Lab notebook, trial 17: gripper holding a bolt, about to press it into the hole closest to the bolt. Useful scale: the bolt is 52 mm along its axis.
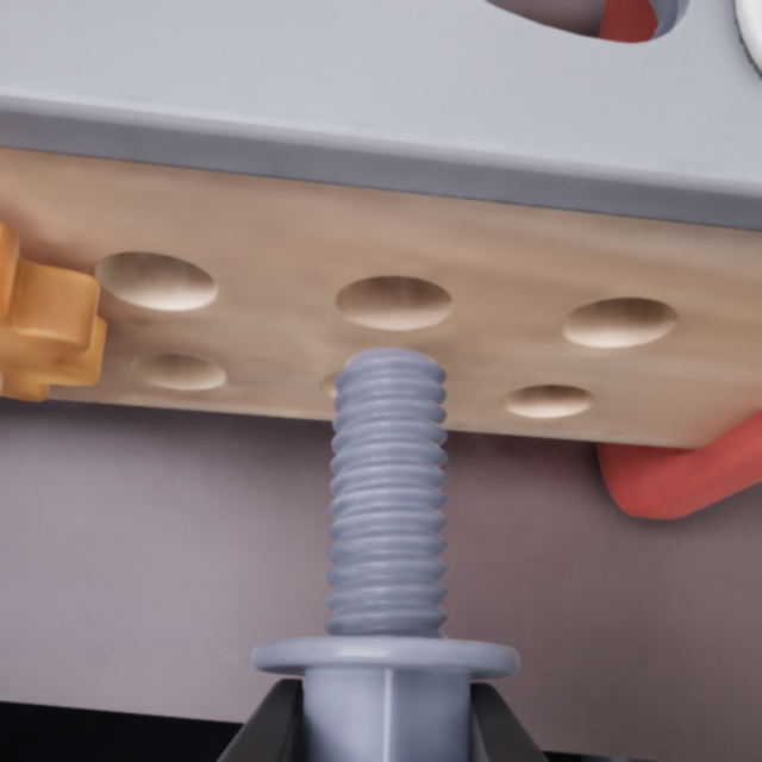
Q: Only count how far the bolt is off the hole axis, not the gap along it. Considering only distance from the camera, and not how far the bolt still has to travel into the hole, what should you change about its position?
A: Move it farther from the camera
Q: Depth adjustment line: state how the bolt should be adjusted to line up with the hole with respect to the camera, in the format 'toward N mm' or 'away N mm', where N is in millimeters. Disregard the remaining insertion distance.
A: away 1.7 mm
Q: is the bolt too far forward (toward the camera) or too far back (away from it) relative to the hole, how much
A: too far forward, 1.7 mm
